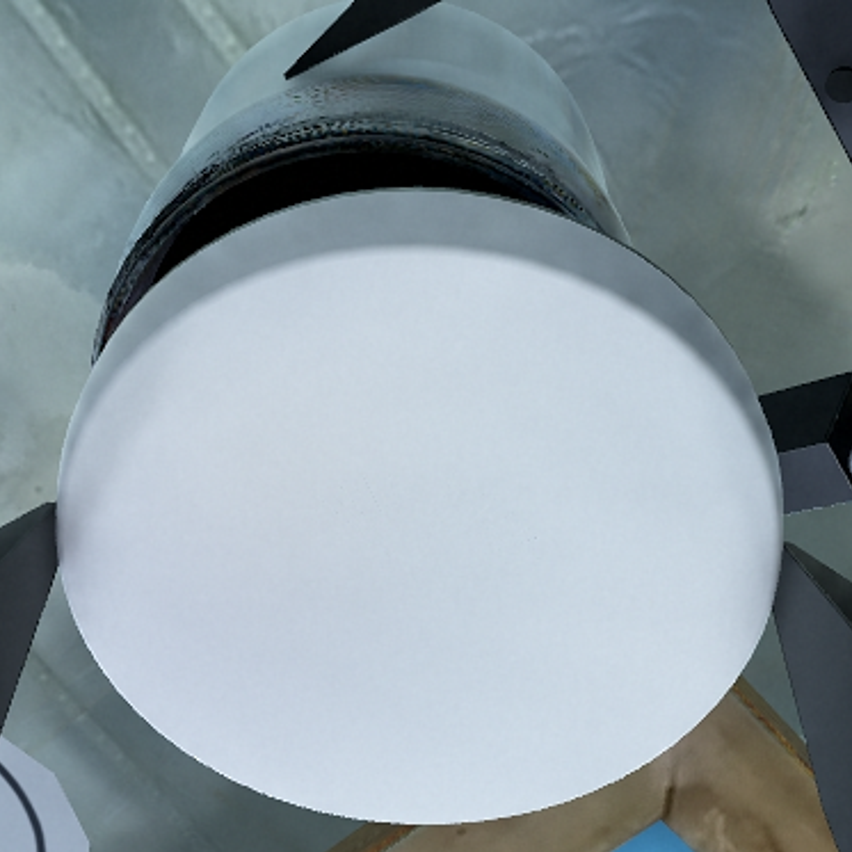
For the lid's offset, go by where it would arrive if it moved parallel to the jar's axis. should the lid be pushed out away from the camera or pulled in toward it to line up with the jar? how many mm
pushed out away from the camera, 4.4 mm

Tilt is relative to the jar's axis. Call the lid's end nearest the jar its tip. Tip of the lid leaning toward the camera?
Yes

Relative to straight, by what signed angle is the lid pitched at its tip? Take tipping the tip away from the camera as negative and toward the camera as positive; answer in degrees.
+9°

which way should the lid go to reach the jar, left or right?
left
